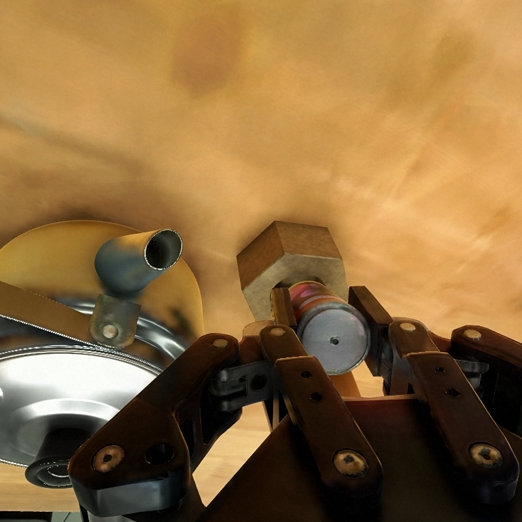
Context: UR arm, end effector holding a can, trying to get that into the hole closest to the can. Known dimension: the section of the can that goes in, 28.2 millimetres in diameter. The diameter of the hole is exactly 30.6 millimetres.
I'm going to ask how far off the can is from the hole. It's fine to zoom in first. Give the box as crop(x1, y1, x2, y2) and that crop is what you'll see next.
crop(210, 200, 490, 480)
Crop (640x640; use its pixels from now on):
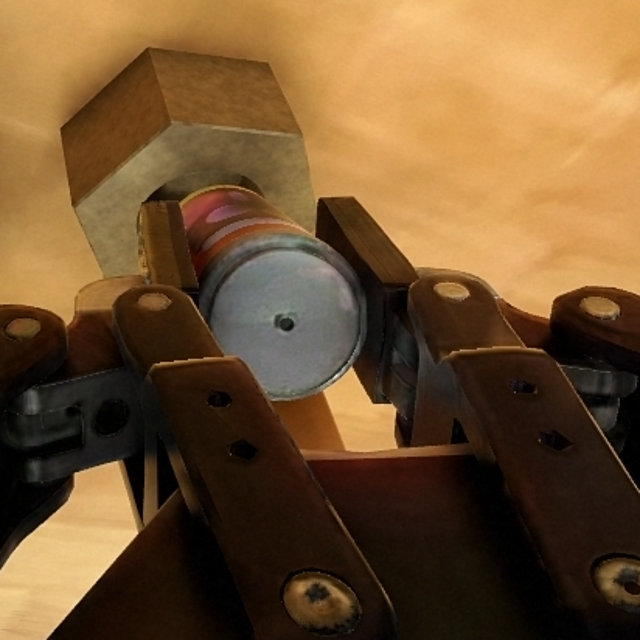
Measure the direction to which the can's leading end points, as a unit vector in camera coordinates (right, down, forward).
[-0.02, -0.11, 0.99]
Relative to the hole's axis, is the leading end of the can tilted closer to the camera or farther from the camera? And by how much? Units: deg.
Farther, 34°
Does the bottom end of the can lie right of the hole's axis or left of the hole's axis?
Right
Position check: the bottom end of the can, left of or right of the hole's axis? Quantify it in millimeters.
Right, 2.9 mm
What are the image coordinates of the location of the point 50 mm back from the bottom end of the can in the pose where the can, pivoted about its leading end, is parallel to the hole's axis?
[290, 447]
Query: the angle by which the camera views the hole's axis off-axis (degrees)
47°
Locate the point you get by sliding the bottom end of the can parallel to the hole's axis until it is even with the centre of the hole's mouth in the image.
[212, 212]
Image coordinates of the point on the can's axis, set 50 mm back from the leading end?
[266, 314]
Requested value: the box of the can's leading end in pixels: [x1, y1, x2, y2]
[161, 184, 284, 303]
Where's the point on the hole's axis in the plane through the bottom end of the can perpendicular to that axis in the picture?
[211, 250]
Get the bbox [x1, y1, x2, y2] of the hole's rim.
[136, 169, 266, 262]
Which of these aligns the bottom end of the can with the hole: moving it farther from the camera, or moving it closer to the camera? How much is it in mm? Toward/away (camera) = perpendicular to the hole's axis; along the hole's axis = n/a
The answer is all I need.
Farther, 0.8 mm
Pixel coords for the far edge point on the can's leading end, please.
[243, 300]
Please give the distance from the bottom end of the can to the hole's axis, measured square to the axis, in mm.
3.0 mm
